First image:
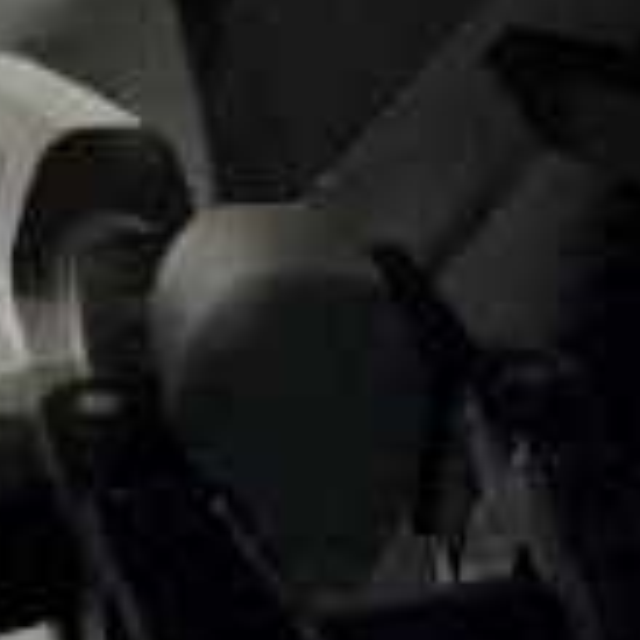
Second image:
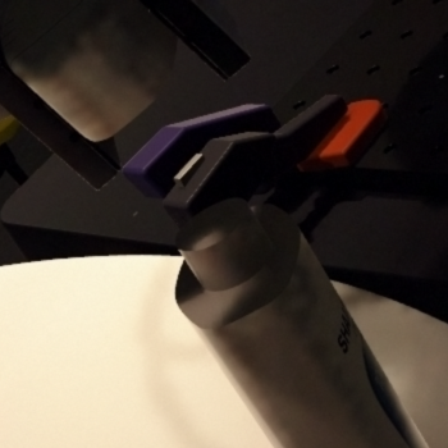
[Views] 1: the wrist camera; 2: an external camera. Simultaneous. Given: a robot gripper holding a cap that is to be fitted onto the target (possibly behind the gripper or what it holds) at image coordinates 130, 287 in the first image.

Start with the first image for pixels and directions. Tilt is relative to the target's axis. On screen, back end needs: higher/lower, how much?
Higher, 7.5°
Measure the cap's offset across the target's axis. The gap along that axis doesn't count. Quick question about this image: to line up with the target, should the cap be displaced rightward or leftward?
It should be displaced leftward.
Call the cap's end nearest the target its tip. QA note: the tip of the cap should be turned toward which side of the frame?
Left
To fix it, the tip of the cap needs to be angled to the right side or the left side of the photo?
It needs to be angled to the left side.
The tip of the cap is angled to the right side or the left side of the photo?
It is angled to the right side.
